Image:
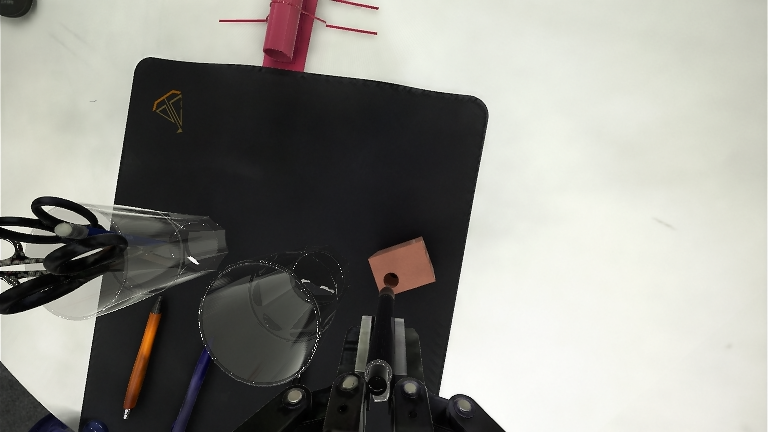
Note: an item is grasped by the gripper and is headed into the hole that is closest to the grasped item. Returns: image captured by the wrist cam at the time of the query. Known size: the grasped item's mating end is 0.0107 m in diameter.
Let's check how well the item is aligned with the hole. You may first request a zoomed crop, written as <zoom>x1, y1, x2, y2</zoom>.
<zoom>340, 230, 440, 330</zoom>
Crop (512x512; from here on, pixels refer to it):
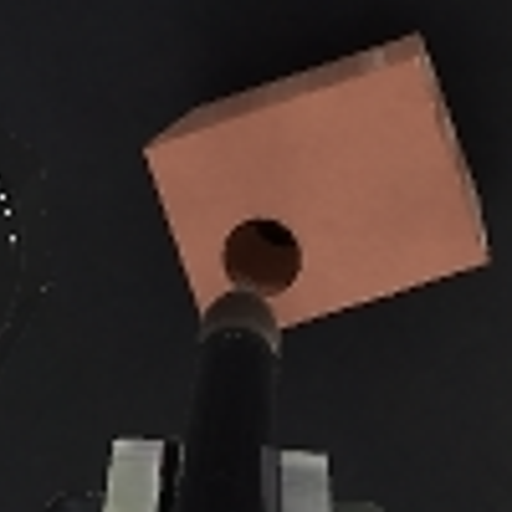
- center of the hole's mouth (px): [261, 257]
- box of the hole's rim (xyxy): [222, 218, 301, 297]
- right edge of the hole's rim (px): [301, 258]
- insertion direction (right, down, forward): [0.13, 0.00, 0.99]
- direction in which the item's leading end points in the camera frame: [0.04, -0.02, 1.00]
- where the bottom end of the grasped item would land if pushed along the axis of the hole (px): [248, 284]
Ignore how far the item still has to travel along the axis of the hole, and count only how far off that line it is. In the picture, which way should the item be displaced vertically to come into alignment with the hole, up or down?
Up
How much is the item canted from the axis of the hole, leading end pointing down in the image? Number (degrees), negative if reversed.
-1
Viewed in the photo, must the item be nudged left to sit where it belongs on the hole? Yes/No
No
